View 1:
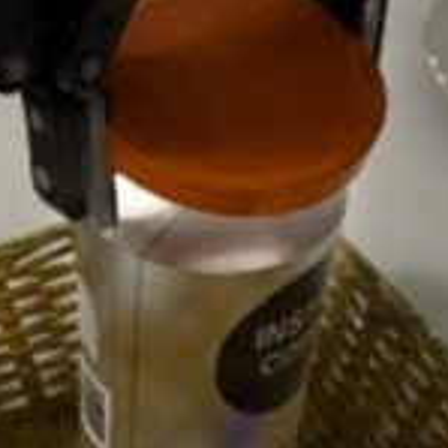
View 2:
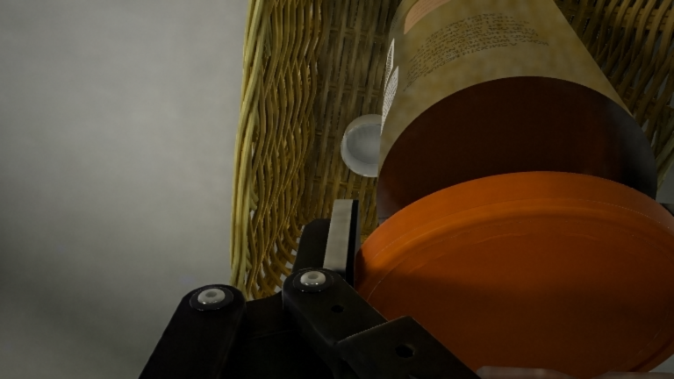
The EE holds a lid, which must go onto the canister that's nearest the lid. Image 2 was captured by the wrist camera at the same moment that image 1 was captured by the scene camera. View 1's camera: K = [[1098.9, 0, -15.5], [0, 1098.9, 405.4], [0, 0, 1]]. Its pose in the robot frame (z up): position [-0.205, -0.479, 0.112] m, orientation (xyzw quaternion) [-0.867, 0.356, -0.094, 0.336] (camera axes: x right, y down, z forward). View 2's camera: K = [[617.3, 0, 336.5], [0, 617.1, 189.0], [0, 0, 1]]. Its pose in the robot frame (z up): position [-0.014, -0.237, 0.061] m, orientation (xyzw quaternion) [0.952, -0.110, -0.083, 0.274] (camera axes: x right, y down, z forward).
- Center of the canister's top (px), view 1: (210, 182)
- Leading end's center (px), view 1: (220, 102)
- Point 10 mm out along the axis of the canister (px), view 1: (213, 151)
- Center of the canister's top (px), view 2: (511, 203)
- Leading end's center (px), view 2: (510, 292)
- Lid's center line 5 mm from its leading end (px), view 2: (514, 310)
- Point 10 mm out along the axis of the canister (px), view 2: (517, 225)
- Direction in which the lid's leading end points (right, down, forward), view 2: [0.04, -0.69, 0.72]
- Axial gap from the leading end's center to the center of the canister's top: 29 mm
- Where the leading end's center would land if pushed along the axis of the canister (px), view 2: (495, 218)
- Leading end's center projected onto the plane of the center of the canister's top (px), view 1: (211, 196)

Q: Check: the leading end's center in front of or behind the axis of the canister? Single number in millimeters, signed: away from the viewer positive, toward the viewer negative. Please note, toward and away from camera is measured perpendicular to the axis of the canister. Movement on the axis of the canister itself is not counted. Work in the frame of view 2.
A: 4

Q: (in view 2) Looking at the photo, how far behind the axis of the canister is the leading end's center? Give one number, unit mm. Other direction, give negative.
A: 4

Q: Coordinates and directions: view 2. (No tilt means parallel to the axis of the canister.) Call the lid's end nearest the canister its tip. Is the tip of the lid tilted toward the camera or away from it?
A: toward
